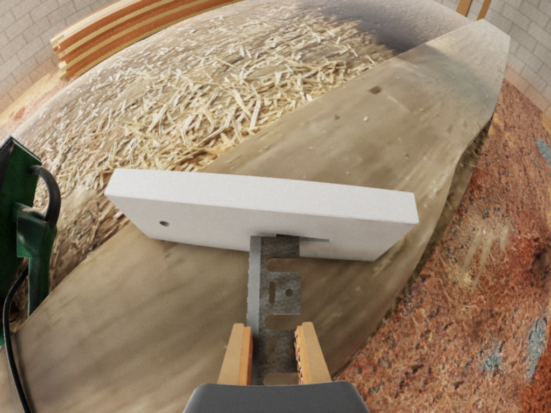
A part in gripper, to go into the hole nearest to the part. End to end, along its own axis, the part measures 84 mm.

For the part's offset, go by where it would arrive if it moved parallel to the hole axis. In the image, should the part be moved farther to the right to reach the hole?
Yes

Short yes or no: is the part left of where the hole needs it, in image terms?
Yes

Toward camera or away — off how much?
6.0 mm toward the camera.

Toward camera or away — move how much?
6.0 mm away from the camera.

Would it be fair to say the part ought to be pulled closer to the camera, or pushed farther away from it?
pushed

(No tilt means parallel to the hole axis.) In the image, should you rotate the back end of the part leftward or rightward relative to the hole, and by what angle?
Leftward, 5.3°

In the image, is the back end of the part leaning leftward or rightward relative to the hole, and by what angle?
Rightward, 5.3°

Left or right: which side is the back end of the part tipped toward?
Right
